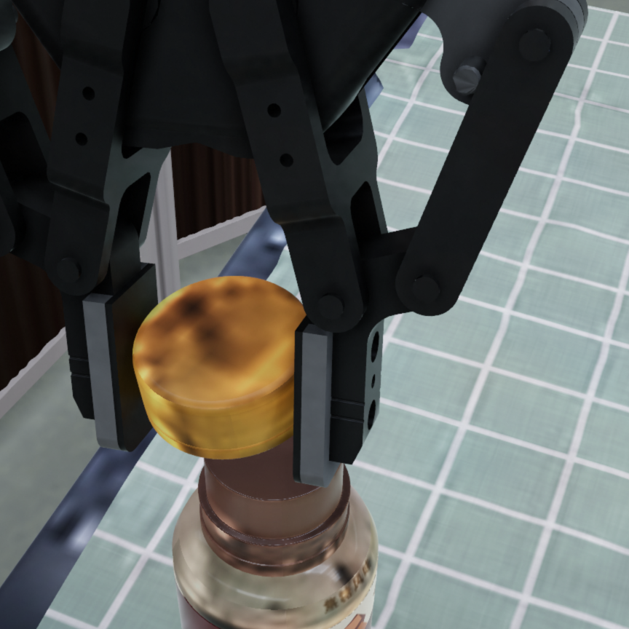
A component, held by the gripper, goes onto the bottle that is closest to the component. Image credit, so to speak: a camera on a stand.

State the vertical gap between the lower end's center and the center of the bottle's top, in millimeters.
29.5 mm

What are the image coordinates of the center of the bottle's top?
(273, 444)

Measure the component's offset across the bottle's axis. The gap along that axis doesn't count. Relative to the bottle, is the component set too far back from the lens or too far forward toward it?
Too far forward toward the lens, 8.8 mm.

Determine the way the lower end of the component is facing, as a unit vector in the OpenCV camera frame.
[0.11, 0.65, 0.75]

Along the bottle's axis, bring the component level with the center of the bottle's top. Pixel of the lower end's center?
(236, 473)

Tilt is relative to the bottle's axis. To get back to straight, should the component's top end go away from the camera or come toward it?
Away

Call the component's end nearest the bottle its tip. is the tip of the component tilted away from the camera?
yes

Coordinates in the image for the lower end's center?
(233, 387)

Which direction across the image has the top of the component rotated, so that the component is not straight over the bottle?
Left

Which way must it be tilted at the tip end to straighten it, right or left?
left

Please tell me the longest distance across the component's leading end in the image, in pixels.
179 px

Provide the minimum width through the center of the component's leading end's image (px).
135 px

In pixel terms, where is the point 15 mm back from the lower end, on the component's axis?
(222, 342)
